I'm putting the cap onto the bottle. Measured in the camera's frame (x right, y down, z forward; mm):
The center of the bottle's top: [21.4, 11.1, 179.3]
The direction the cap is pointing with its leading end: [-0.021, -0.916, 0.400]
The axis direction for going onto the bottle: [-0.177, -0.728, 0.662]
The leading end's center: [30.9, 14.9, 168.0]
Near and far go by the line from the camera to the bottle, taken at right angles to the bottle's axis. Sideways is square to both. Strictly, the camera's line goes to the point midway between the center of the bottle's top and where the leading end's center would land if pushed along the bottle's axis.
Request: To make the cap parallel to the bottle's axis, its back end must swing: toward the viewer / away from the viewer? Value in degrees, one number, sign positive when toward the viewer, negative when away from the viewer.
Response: 15.5
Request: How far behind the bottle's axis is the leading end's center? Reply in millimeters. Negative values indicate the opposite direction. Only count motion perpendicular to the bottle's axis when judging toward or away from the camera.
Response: -3
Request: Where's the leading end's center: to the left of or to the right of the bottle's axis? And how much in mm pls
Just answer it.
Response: 9 mm right
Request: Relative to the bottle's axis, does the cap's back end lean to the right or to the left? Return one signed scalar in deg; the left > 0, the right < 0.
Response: 13.8
